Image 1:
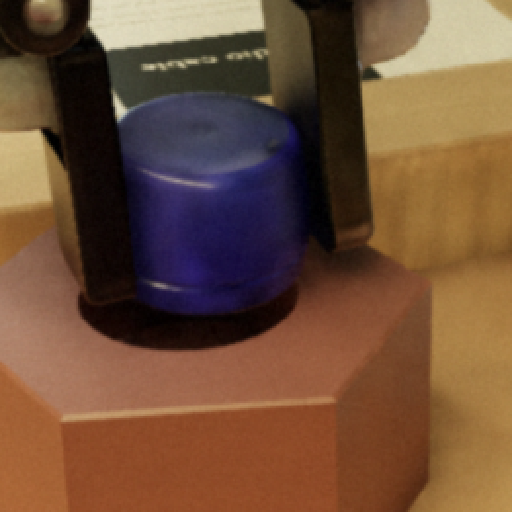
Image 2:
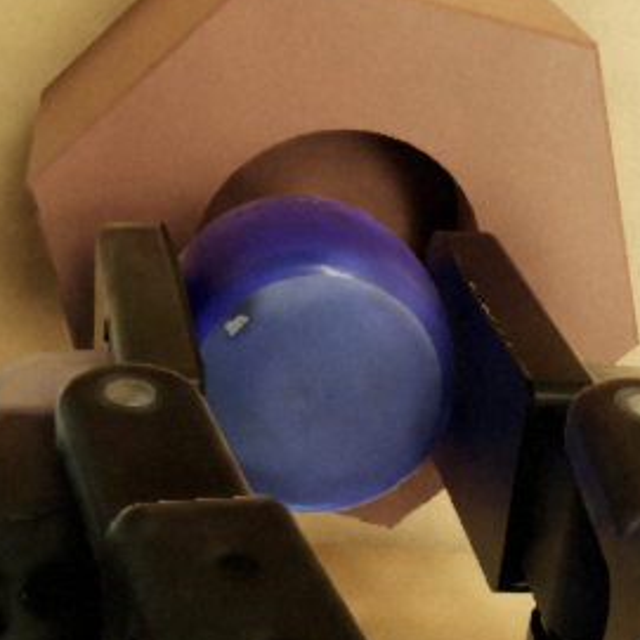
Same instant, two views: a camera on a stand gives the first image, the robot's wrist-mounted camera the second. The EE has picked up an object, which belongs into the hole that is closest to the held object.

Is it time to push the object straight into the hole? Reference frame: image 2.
No. Tilt the object's rear end 2° left and 5° away from the camera, pivoting on its leading end. Move the object 6.2 mm right and 4.2 mm toward the camera. Then guide it straight in.
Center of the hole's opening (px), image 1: (188, 295)
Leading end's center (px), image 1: (206, 261)
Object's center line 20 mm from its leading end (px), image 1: (202, 142)
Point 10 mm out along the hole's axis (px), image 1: (185, 233)
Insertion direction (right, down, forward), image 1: [0.01, 0.88, 0.48]
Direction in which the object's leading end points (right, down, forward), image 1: [-0.02, 0.84, 0.55]
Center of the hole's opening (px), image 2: (334, 265)
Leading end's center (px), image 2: (290, 318)
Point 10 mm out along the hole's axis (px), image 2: (346, 302)
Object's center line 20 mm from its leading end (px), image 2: (312, 386)
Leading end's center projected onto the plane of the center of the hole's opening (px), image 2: (289, 311)
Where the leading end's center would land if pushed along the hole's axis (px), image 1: (207, 272)
